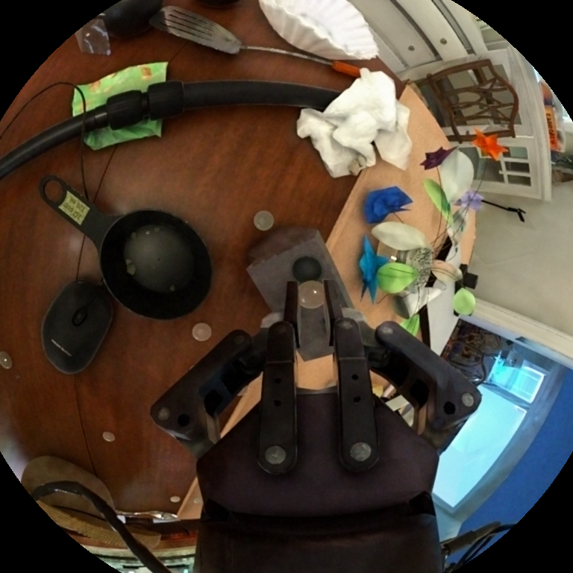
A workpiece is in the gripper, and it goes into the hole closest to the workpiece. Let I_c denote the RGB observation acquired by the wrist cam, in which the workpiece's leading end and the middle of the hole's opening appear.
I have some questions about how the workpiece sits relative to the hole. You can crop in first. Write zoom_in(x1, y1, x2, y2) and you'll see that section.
zoom_in(250, 210, 350, 310)
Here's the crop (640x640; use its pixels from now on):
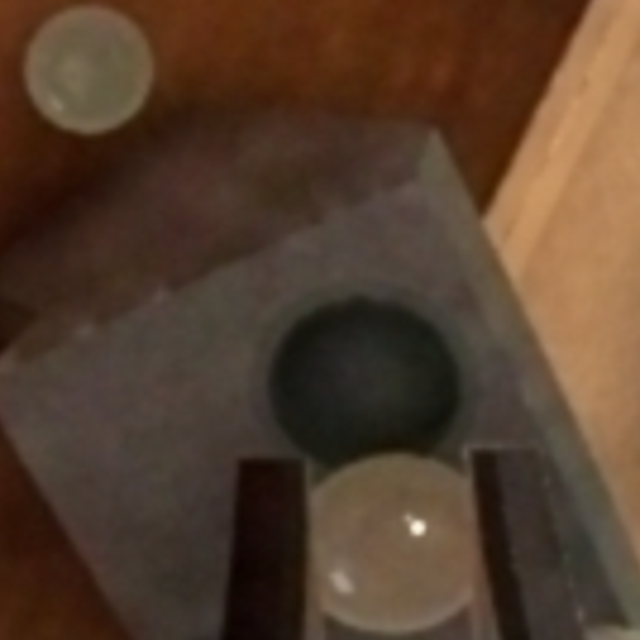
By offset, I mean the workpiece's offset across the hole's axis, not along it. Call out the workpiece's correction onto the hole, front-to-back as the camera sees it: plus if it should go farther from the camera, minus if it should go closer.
-4 mm
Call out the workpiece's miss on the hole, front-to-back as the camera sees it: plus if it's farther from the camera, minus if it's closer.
+4 mm
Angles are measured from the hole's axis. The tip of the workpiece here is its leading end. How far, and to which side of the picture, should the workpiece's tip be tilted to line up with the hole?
10° to the right
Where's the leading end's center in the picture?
(392, 521)
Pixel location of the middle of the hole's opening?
(363, 388)
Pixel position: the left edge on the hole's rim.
(269, 362)
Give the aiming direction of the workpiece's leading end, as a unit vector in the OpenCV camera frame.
[0.06, -0.57, 0.82]
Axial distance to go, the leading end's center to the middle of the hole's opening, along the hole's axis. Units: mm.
20 mm
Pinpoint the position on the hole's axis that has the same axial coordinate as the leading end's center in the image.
(338, 465)
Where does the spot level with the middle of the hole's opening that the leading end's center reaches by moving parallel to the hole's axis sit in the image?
(411, 439)
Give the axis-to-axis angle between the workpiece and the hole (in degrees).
12°
